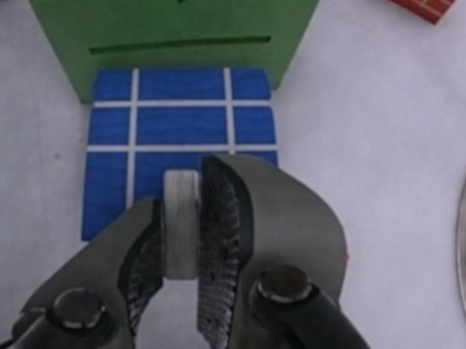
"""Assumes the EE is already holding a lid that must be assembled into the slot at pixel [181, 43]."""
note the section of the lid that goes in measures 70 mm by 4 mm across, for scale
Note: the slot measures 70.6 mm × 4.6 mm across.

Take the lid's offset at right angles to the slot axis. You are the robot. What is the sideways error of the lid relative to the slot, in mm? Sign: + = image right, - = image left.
-1.0 mm

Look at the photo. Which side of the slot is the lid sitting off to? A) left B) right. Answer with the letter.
A

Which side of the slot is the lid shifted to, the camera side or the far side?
The far side, 11.4 mm.

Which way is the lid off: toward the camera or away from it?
Away from the camera, 11.4 mm.

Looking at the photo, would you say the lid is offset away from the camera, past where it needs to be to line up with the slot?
Yes

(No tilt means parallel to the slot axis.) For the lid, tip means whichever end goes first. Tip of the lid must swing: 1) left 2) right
1

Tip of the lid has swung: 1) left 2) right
2
